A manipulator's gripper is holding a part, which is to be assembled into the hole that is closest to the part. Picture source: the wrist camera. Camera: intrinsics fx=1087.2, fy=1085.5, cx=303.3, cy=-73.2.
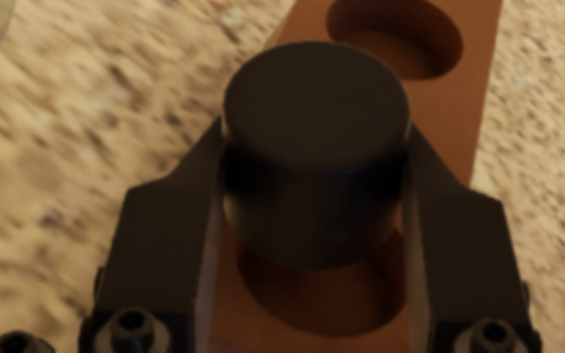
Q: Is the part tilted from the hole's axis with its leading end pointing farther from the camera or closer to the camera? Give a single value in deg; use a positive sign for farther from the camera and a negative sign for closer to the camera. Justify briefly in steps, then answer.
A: Leading end at (311, 197)
20 mm back along its center line: (316, 115)
If it were straight, that would be at (334, 117)
The difference has a component of 3.2 px closer to the camera
At about 4.19 px/mm, that's 3.2 / 4.19 = 0.8 mm
Its tail end leans asin(0.8 / 20) = 2° that way, so its leading end points farther from the camera
So: +2
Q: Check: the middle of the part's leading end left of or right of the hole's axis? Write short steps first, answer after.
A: Leading end at (311, 197), hole at (325, 257)
Gap along the axis ≈ 14.1 mm
Pushed straight in, it lands at (297, 249)
Its miss has a component of 29.1 px left
Scale that way ≈ 5.48 px/mm
Offset = 29.1 / 5.48 = 5.3 mm
So: left
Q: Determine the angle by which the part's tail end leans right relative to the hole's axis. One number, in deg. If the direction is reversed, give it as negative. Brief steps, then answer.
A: Leading end at (311, 197)
20 mm back along its center line: (316, 115)
If it were straight, that would be at (334, 117)
The difference has a component of 17.9 px left
At about 6.05 px/mm, that's 17.9 / 6.05 = 3.0 mm
Its tail end leans asin(3.0 / 20) = 9° that way, so its leading end points right
So: -9
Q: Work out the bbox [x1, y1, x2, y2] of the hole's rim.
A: [235, 187, 414, 337]
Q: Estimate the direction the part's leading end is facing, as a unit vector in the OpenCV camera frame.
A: [-0.03, 0.82, 0.57]
